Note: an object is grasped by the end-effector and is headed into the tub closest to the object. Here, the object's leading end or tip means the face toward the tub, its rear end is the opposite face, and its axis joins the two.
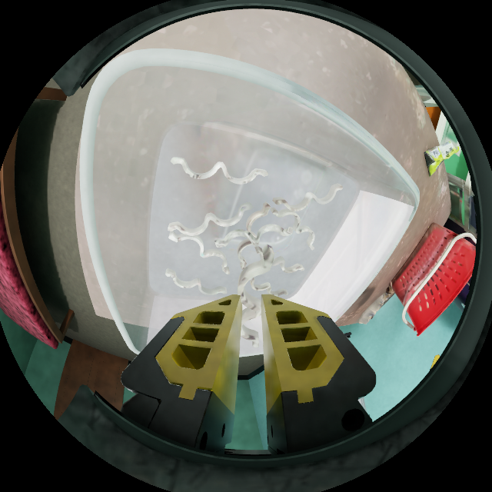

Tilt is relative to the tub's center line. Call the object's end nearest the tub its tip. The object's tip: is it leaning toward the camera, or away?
away
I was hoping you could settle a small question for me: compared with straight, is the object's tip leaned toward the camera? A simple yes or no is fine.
No
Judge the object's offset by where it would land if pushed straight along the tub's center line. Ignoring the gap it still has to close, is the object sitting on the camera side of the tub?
Yes
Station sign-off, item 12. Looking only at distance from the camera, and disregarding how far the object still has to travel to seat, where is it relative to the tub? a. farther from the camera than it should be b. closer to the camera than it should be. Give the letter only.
b
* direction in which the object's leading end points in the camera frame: [0.01, -0.45, 0.89]
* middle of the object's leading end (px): [251, 303]
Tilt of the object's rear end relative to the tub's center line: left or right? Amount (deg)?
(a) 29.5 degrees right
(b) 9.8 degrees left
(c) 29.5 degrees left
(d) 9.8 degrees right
b
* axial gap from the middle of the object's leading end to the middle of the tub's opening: 9.3 mm
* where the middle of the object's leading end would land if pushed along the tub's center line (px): [247, 291]
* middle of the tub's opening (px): [278, 296]
